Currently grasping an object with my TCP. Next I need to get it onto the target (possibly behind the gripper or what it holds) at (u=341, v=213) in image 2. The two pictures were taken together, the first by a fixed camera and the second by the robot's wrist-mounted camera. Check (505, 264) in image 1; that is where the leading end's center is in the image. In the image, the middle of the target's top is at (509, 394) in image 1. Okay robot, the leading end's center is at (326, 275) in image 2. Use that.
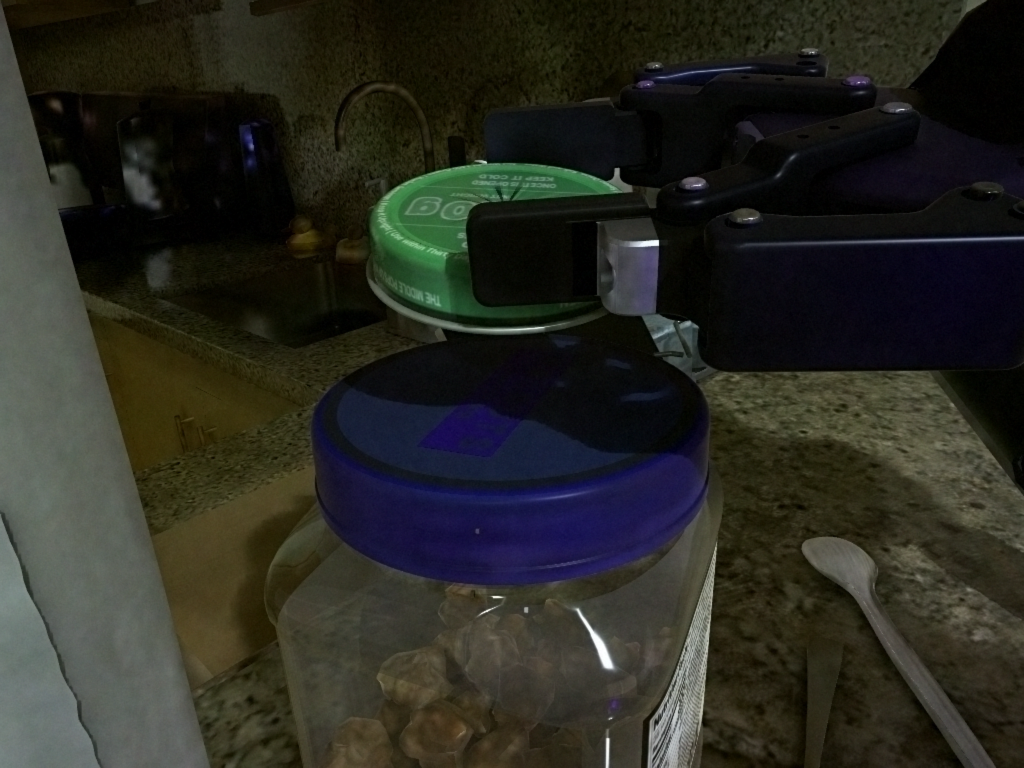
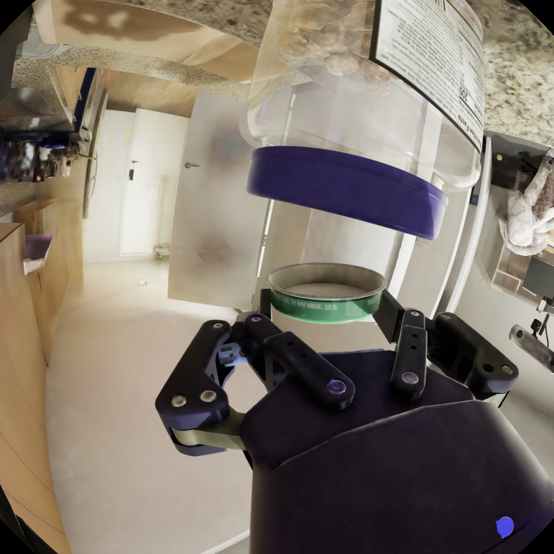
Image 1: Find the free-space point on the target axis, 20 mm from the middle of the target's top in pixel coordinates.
(506, 329)
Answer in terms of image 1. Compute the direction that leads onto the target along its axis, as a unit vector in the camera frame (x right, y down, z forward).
[0.04, 0.92, 0.39]
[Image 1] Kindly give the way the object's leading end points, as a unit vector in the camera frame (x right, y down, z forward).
[0.00, 0.81, 0.58]
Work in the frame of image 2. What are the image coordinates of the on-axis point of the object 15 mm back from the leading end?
(325, 298)
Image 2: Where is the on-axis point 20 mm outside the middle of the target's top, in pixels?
(333, 246)
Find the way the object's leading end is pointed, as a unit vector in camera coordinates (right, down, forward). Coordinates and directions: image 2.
[-0.02, -0.96, -0.28]
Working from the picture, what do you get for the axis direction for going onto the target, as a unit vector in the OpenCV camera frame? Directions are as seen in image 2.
[0.20, -0.93, -0.31]
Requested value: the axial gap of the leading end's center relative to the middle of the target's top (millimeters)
38.8 mm
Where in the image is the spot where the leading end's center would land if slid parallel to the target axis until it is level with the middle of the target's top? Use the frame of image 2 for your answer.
(342, 213)
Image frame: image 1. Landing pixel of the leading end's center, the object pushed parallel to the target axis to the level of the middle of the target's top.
(510, 394)
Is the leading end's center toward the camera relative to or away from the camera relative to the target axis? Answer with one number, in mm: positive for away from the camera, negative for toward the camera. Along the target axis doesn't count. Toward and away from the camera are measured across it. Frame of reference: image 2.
-0.3
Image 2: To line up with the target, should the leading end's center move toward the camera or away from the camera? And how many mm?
away, 0.3 mm
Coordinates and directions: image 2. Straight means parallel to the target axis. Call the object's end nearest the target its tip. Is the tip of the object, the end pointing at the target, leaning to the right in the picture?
No
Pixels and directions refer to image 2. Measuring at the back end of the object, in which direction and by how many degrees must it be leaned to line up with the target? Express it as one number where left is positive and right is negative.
+13°
